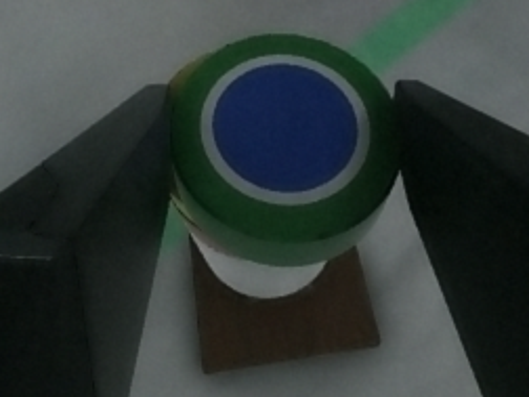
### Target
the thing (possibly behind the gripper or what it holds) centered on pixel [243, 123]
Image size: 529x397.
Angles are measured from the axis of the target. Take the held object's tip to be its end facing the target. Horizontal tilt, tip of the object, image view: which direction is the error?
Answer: Left
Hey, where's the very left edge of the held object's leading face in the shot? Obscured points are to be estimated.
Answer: (174, 171)
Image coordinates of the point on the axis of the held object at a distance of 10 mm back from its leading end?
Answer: (283, 131)
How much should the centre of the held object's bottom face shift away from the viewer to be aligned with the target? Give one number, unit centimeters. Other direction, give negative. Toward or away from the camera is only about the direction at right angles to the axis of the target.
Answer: 1.13
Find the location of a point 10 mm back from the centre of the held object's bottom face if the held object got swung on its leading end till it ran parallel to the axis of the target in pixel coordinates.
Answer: (277, 135)
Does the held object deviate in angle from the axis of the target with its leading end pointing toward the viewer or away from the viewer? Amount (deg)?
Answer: Toward, 3°
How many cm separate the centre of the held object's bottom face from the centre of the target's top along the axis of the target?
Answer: 0.62 cm
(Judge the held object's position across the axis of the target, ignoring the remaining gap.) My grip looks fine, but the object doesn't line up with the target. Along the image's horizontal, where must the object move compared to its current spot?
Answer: To the left of it.
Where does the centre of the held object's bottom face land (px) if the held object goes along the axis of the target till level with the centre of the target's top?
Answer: (282, 170)
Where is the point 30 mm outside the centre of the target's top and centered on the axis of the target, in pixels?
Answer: (225, 46)
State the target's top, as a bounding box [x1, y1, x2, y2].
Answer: [148, 42, 342, 221]
